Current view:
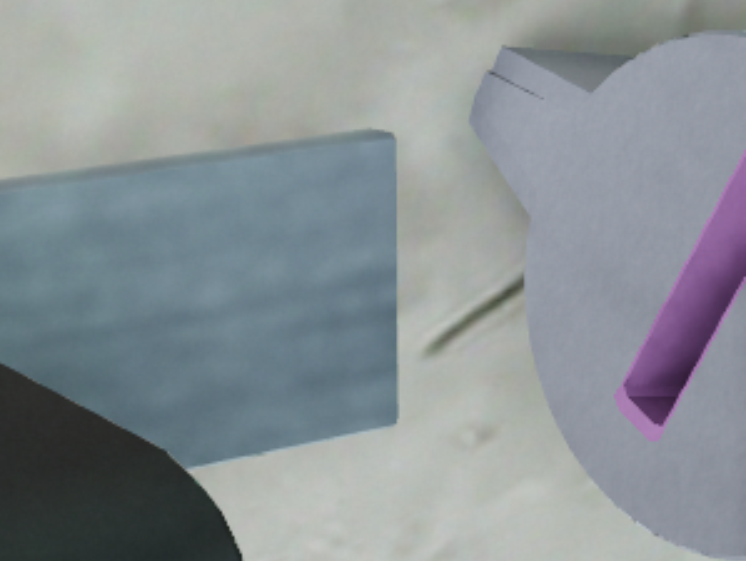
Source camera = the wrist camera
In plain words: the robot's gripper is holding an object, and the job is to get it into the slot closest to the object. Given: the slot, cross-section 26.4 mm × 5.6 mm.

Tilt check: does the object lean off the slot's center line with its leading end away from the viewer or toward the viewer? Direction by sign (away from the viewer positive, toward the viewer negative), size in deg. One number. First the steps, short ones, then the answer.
If it were straight, the object would be seen about 52° from end-on
It's seen about 51° from end-on
Its back end leans 52 - 51 = 1° toward the viewer, so its leading end points away from the viewer
So: +1
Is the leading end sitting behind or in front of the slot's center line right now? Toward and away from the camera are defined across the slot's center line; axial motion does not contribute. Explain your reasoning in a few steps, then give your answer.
Leading end at [387, 277], slot at [704, 291]
Gap along the axis ≈ 35.3 mm
Pushed straight in, it lands at [728, 285]
Its miss has a component of 23.8 px toward the viewer
Scale that way ≈ 9.12 px/mm
Offset = 23.8 / 9.12 = 2.6 mm
So: In front
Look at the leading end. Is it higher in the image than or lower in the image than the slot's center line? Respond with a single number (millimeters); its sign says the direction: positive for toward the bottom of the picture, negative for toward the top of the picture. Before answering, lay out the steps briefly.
Leading end at [387, 277], slot at [704, 291]
Gap along the axis ≈ 35.3 mm
Pushed straight in, it lands at [728, 285]
Its miss has a component of 6.0 px toward the top of the picture
Scale that way ≈ 11.65 px/mm
Offset = 6.0 / 11.65 = 0.5 mm
So: -0.5
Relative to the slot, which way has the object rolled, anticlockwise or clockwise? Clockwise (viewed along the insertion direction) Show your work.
Across its leading end, its midline runs from [386, 128] to [389, 422]
Matched to the slot, that would run from [430, 151] to [347, 394]
So it's rolled about 25° anticlockwise
So: Anticlockwise
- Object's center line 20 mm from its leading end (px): [178, 314]
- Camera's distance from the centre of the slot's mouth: 19.4 cm
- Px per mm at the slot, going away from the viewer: 9.0
